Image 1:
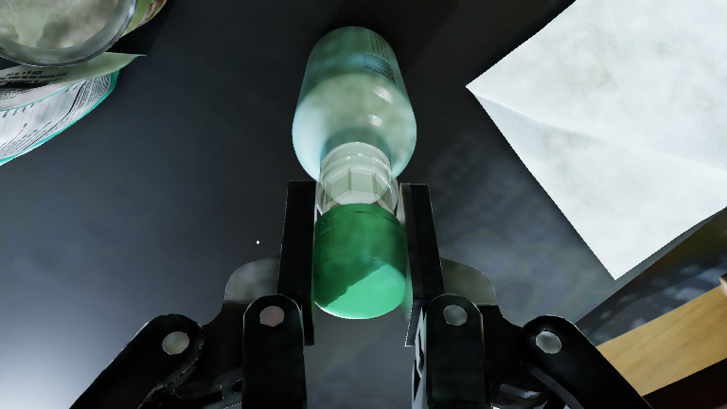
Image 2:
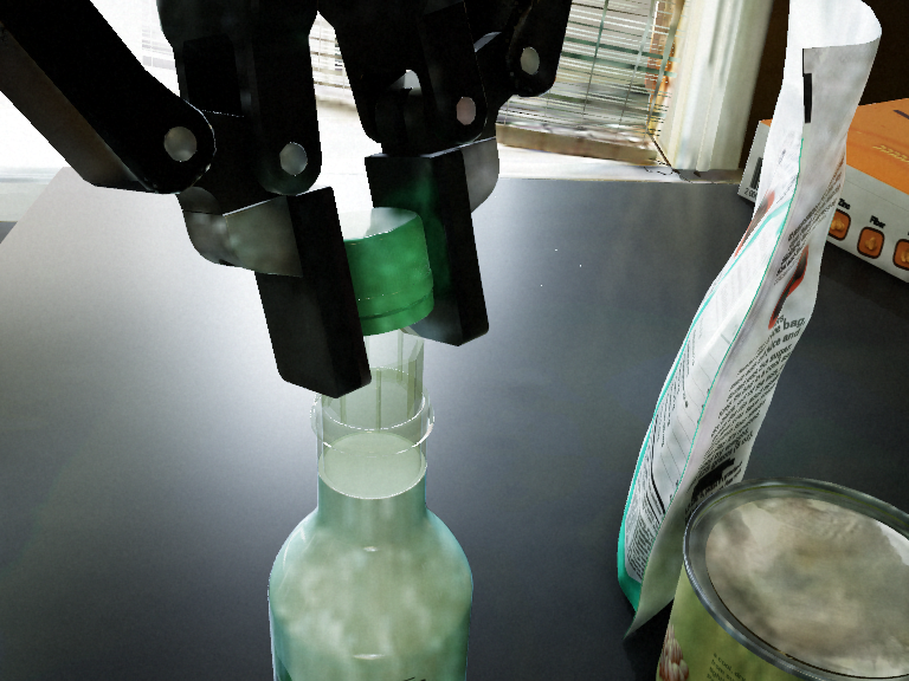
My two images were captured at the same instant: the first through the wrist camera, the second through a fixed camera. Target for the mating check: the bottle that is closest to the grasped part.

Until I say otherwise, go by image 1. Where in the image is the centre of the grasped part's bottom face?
[357, 236]

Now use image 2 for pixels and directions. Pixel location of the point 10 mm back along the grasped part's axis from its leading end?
[362, 265]

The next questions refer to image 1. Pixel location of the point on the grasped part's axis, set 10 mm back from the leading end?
[358, 264]

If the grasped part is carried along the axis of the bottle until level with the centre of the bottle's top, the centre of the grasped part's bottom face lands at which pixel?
[356, 224]

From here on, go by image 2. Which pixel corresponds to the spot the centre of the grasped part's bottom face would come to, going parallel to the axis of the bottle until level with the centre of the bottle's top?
[371, 341]

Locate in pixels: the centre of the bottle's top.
[372, 342]

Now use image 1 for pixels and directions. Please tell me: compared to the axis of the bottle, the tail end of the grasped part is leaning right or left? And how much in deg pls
0 deg

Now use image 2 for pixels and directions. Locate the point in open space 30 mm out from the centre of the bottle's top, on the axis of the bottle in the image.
[373, 204]

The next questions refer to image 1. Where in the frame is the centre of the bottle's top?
[357, 222]

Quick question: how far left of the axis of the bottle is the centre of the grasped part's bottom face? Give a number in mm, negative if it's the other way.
0.2

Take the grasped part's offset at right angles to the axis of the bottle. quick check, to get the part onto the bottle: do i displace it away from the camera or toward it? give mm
toward the camera, 0.6 mm

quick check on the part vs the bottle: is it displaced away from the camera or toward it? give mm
away from the camera, 0.6 mm

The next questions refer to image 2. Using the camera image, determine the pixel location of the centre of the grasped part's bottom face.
[371, 313]

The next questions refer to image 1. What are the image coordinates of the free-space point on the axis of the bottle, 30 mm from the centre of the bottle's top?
[359, 287]

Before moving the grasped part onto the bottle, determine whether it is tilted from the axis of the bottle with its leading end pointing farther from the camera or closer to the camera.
Closer

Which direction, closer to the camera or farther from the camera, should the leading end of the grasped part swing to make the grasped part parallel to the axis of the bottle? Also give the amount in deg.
14 deg farther

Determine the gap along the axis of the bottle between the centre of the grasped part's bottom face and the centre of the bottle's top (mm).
6.4
